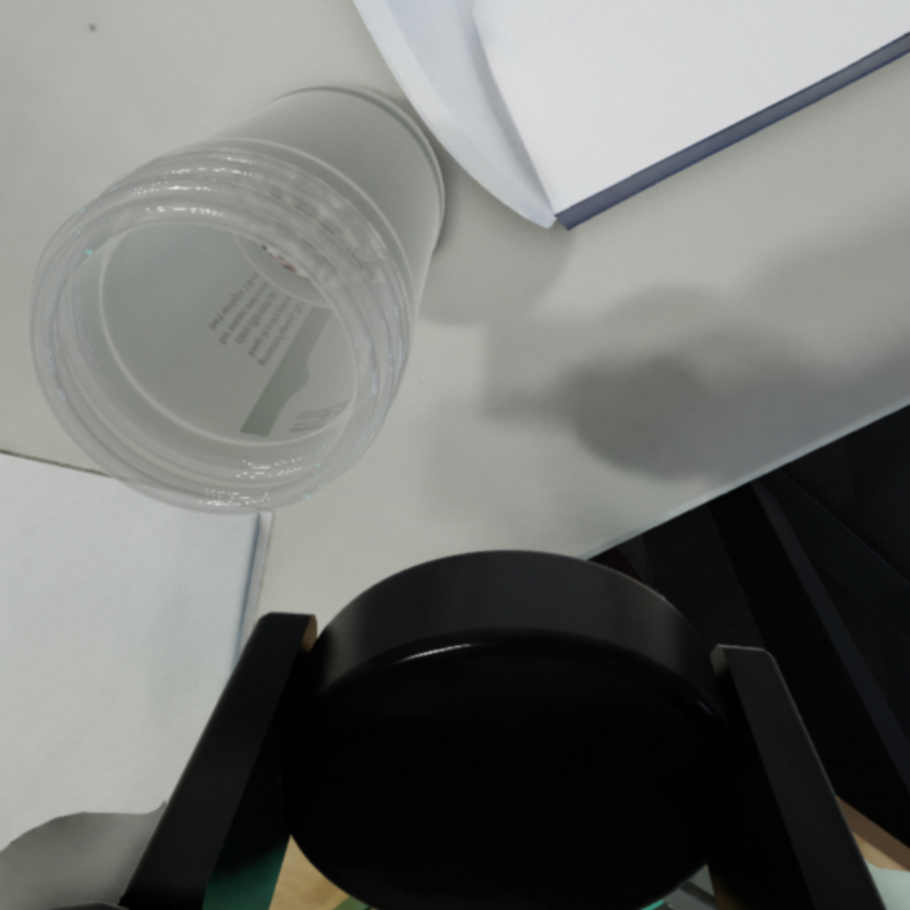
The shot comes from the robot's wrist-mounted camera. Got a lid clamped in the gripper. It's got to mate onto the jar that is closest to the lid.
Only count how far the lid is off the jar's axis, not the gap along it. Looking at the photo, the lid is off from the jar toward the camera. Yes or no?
No

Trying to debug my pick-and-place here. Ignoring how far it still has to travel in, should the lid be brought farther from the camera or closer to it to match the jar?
Closer

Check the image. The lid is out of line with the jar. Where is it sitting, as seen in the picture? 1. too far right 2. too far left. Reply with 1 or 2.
1

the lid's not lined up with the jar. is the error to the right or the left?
to the right
